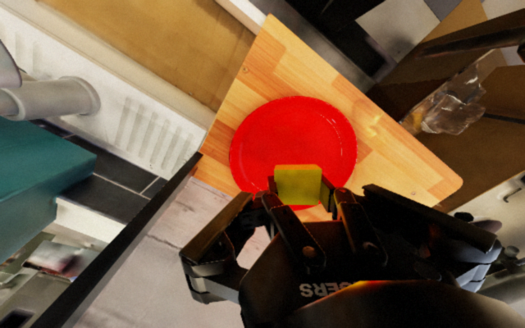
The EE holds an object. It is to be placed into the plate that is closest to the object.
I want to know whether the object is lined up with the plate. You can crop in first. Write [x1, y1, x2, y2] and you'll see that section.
[150, 0, 420, 270]
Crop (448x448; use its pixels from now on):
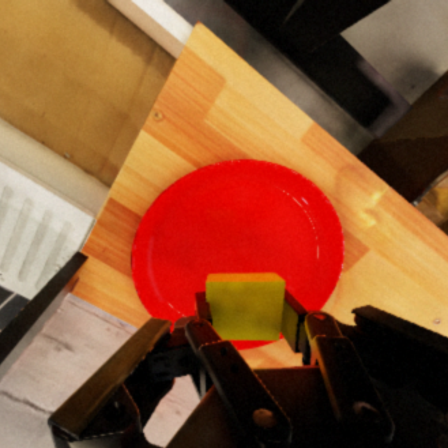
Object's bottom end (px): (241, 299)
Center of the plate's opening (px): (235, 271)
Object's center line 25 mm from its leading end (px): (243, 324)
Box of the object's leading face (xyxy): [208, 271, 275, 324]
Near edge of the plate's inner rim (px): (206, 168)
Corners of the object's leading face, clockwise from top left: (208, 272), (275, 271), (271, 324), (210, 323)
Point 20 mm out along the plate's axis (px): (238, 283)
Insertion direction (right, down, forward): [0.03, -0.46, 0.89]
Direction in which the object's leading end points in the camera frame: [0.12, -0.47, 0.87]
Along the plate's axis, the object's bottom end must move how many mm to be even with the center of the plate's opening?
Unclear from this far: probably 52 to 77 mm. A closer look would help.
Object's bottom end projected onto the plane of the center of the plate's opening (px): (229, 258)
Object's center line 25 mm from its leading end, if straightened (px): (247, 323)
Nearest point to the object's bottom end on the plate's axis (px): (247, 316)
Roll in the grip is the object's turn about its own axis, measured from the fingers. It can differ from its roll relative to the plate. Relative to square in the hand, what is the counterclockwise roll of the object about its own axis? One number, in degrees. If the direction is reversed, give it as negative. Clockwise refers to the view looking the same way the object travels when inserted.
0.6
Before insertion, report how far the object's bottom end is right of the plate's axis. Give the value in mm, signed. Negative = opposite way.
-1.1
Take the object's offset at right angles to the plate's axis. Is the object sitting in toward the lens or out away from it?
in
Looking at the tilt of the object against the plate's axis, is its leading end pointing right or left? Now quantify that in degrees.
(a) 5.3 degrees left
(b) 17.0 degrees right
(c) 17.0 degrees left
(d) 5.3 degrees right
d
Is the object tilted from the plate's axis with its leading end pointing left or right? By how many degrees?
Right, 5.3 degrees
